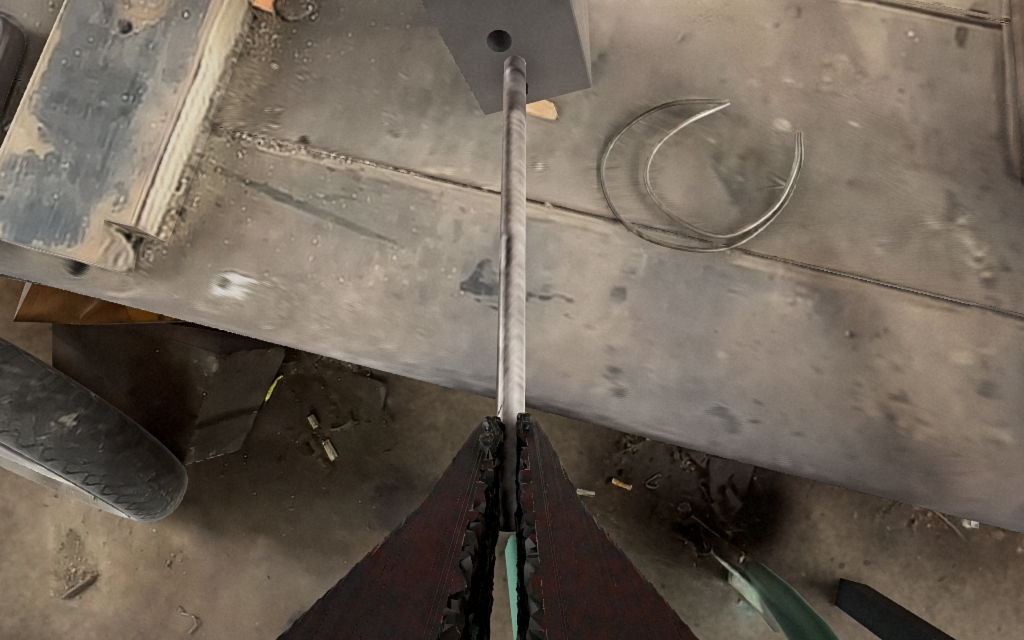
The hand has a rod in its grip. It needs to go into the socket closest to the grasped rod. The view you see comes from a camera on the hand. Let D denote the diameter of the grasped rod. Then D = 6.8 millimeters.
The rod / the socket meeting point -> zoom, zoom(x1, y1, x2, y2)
zoom(420, 0, 590, 170)
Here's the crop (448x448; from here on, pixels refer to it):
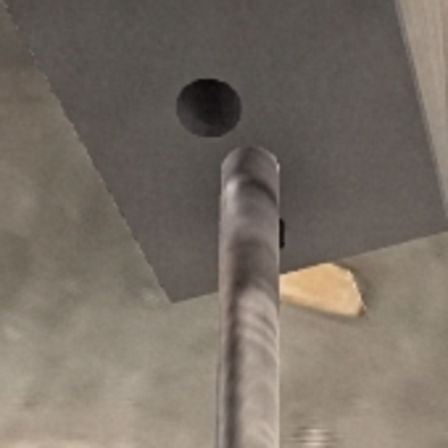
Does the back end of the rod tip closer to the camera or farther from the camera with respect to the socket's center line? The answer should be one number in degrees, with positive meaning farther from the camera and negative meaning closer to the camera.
-1
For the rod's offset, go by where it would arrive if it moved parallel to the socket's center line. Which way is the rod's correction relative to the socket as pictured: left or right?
Left
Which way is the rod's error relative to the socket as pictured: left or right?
Right
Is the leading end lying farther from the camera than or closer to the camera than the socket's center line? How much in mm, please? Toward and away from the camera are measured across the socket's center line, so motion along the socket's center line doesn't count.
closer, 4.8 mm
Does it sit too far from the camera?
No.
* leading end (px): [250, 171]
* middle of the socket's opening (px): [208, 108]
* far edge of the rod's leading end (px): [249, 196]
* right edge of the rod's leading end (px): [279, 172]
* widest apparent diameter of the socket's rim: 67 px
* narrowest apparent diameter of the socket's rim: 59 px
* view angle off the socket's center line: 40°
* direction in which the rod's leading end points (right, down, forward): [0.01, -0.94, 0.34]
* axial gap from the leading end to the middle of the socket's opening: 15.2 mm
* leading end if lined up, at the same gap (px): [206, 204]
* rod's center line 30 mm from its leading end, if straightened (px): [247, 384]
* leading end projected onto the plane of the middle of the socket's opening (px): [251, 74]
